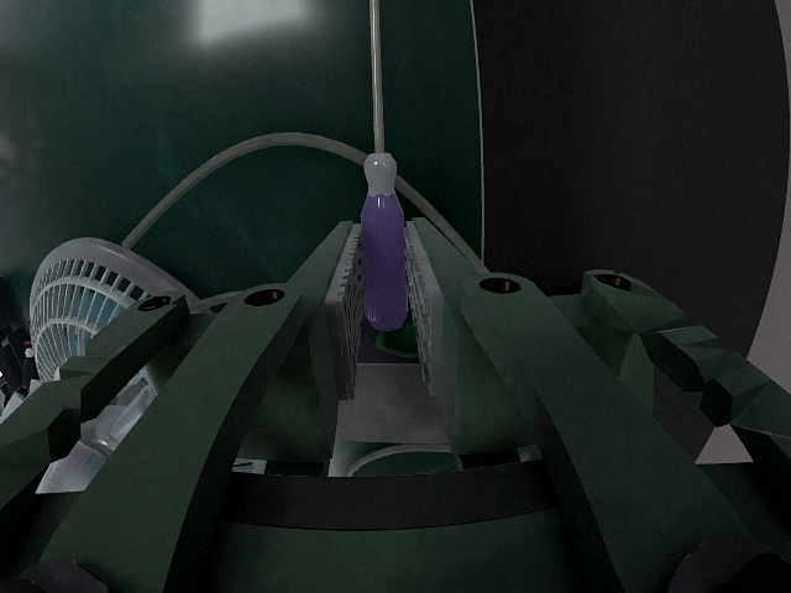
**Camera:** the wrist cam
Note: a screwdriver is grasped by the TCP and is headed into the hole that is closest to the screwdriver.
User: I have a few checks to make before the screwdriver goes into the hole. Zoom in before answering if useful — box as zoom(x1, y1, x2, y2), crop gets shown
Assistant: zoom(270, 180, 480, 390)
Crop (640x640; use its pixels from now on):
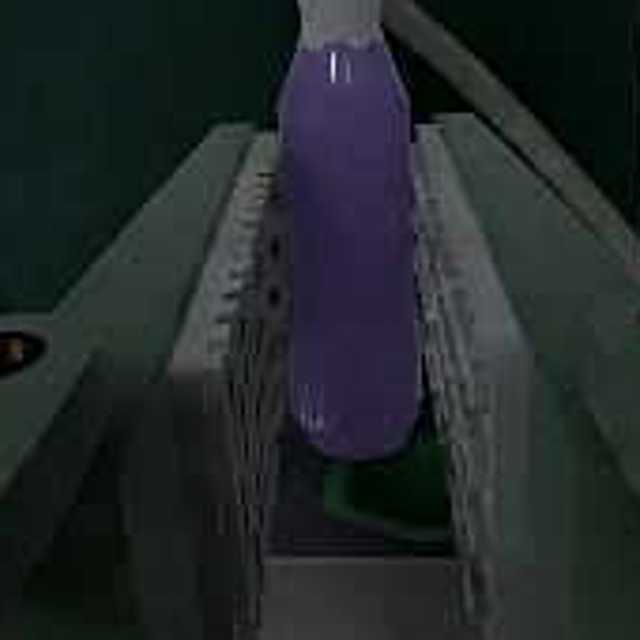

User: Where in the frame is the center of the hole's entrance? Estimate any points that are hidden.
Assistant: (433, 479)

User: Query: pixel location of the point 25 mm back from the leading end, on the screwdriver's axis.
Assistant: (350, 241)

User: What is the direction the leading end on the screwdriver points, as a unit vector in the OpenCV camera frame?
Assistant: [0.04, 0.96, 0.28]

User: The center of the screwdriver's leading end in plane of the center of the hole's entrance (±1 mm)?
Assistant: yes

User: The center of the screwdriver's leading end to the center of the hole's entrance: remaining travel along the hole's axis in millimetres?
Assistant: 1 mm

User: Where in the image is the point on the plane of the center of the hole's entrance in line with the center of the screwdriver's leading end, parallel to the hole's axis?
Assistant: (360, 449)

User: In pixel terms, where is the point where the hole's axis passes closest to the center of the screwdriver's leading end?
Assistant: (432, 473)

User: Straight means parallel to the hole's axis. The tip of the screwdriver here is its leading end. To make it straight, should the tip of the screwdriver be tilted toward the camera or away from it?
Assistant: The tip should be tilted 6° away from the camera.

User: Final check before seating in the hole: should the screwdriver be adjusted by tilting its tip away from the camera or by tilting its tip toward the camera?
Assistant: It should be adjusted by tilting its tip 6° away from the camera.

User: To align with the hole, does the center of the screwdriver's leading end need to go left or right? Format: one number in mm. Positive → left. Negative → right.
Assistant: -8

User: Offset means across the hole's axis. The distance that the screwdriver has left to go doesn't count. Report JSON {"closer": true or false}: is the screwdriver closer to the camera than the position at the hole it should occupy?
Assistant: {"closer": false}
